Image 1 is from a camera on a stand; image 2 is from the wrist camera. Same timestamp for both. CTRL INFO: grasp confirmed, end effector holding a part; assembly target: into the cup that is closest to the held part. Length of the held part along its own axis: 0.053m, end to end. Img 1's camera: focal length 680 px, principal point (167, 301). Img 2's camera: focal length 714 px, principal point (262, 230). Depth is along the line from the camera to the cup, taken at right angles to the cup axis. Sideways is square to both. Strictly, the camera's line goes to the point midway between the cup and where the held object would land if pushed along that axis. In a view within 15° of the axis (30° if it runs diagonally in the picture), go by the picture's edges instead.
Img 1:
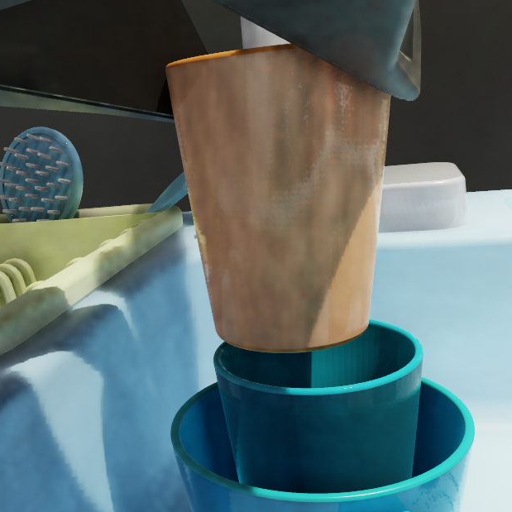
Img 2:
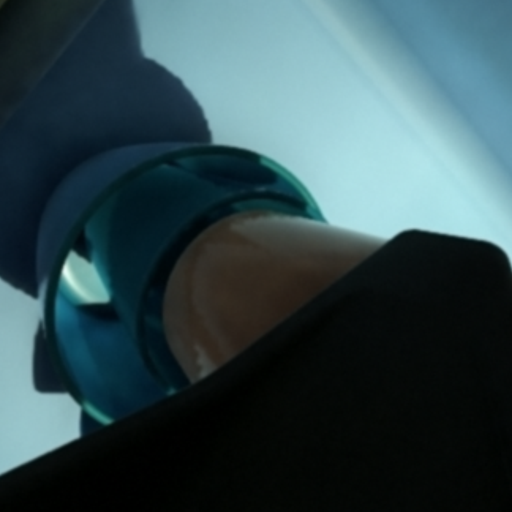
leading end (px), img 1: (290, 328)
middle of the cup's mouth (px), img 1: (314, 348)
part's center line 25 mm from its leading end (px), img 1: (284, 205)
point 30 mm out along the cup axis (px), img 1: (305, 199)
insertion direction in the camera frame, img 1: [0.12, 0.95, 0.28]
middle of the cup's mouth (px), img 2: (250, 306)
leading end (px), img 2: (245, 297)
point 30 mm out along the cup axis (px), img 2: (350, 385)
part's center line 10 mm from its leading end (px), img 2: (277, 319)
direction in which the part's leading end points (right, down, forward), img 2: [-0.50, -0.26, 0.83]
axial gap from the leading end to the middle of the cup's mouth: 3.9 mm
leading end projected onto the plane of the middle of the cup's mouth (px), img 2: (235, 289)
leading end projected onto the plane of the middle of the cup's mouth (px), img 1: (291, 346)
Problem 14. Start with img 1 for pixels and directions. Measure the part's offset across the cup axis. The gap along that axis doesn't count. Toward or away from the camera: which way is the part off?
Away from the camera
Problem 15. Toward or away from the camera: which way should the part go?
Toward the camera
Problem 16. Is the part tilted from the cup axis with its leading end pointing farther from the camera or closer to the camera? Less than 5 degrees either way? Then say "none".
none
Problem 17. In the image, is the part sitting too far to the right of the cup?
No
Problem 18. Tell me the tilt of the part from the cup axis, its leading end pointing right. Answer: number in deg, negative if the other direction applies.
-1.1
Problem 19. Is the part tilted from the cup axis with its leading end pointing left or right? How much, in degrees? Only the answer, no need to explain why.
1.1 degrees left
